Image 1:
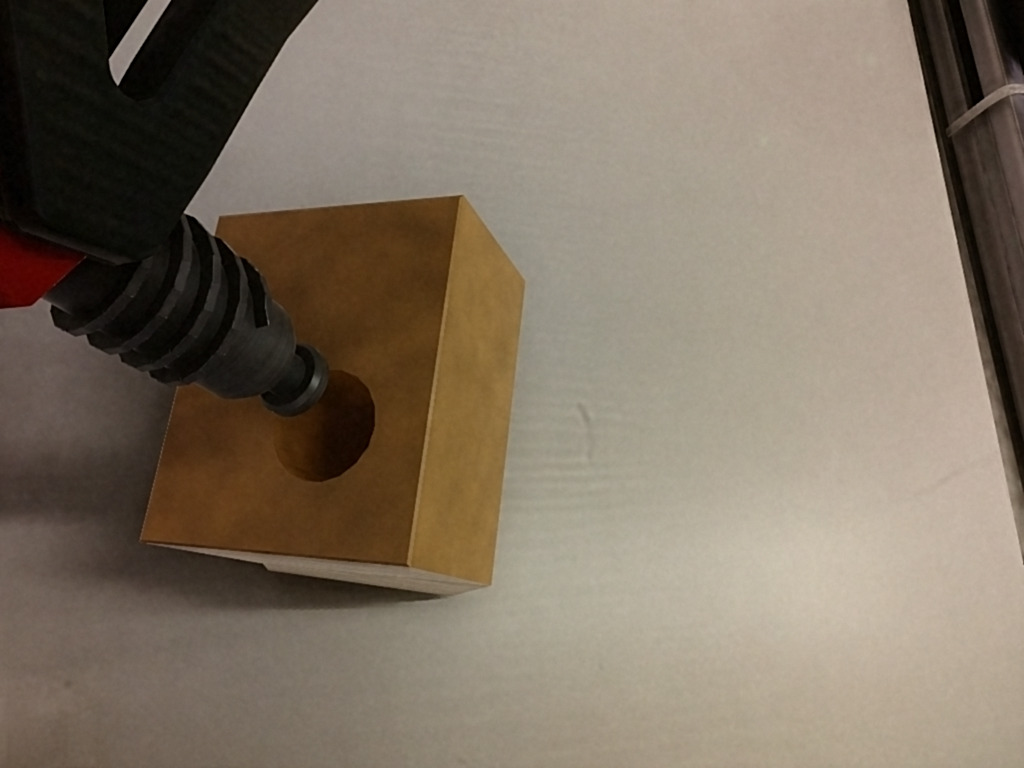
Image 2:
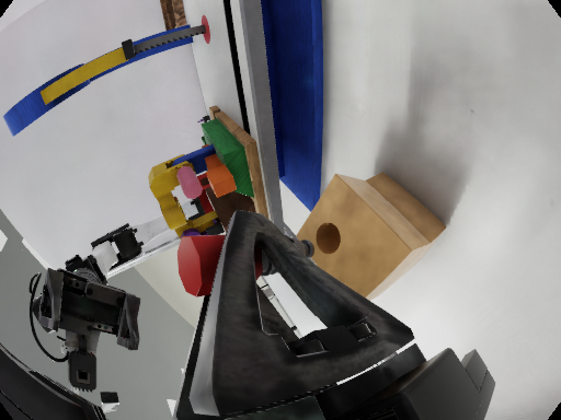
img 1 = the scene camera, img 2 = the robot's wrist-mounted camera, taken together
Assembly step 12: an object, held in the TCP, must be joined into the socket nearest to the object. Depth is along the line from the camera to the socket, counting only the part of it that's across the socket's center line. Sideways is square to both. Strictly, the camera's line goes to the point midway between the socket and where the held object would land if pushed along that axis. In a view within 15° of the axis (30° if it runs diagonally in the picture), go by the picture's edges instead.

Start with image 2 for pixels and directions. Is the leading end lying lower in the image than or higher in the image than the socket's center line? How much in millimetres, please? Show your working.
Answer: Leading end at (307, 249), socket at (327, 238)
Gap along the axis ≈ 17.0 mm
Pushed straight in, it lands at (325, 246)
Its miss has a component of 8.1 px toward the bottom of the picture
Scale that way ≈ 1.5 px/mm
Offset = 8.1 / 1.5 = 5.4 mm
=> Lower, 5.4 mm
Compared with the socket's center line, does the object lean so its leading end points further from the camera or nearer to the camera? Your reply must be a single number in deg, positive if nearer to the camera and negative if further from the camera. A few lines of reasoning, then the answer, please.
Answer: Leading end at (307, 249)
50 mm back along its center line: (241, 259)
If it were straight, that would be at (234, 256)
The difference has a component of 5.6 px nearer to the camera
At about 0.98 px/mm, that's 5.6 / 0.98 = 5.7 mm
Its tail end leans asin(5.7 / 50) = 7° that way, so its leading end points further from the camera
=> -7
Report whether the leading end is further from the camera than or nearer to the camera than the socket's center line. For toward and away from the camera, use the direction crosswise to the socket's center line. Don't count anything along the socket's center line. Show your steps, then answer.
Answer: Image 2: leading end at (307, 249), socket at (327, 238)
Image 1: leading end at (300, 384), socket at (323, 424)
Let g be the gap along the axis, d the offset away from image 2's camera, and s the offset downward in image 2
s ≈ 5.4 mm
In image 2 it looks 13.1 mm out along the axis: 0.64 g + 0.77 d - 0.02 s = 13.1
In image 1 it looks 6.2 mm out along the axis: 0.59 g - 0.77 d - 0.26 s = 6.2
Solving: g = 16.9 mm, d = 3.1 mm
=> Further
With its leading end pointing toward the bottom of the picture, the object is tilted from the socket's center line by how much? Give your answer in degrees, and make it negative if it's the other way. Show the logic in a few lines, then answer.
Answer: Leading end at (307, 249)
50 mm back along its center line: (241, 259)
If it were straight, that would be at (234, 256)
The difference has a component of 3.0 px toward the bottom of the picture
At about 2.08 px/mm, that's 3.0 / 2.08 = 1.4 mm
Its tail end leans asin(1.4 / 50) = 2° that way, so its leading end points toward the top of the picture
=> -2
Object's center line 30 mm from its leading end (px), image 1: (159, 291)
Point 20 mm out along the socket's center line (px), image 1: (255, 391)
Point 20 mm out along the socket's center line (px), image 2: (306, 240)
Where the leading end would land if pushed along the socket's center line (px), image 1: (353, 413)
